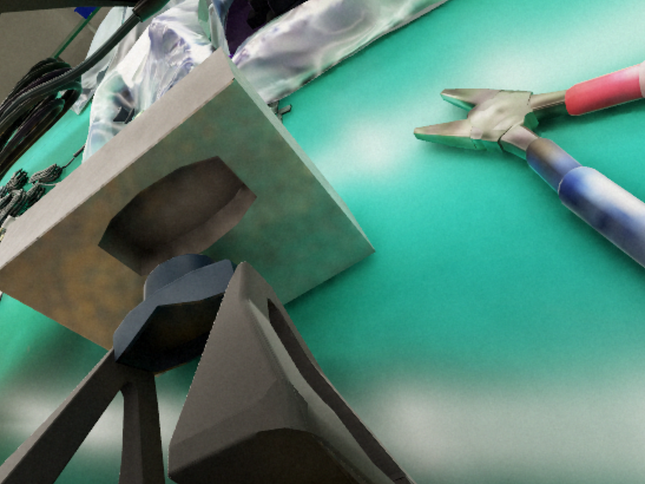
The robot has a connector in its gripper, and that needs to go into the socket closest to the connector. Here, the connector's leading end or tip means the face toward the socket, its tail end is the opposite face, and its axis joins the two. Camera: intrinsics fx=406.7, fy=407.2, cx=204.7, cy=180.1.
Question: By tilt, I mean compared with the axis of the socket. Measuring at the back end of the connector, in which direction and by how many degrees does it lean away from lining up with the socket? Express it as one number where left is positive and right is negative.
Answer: -7°
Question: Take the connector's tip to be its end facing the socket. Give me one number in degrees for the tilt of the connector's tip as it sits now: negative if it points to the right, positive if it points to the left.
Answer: +7°
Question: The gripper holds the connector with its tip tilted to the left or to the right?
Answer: The tip is tilted to the left.
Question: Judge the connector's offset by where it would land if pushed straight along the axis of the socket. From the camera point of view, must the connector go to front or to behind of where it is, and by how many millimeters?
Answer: To front, 19.0 mm
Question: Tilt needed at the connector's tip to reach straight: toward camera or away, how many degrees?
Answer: Away, 8°
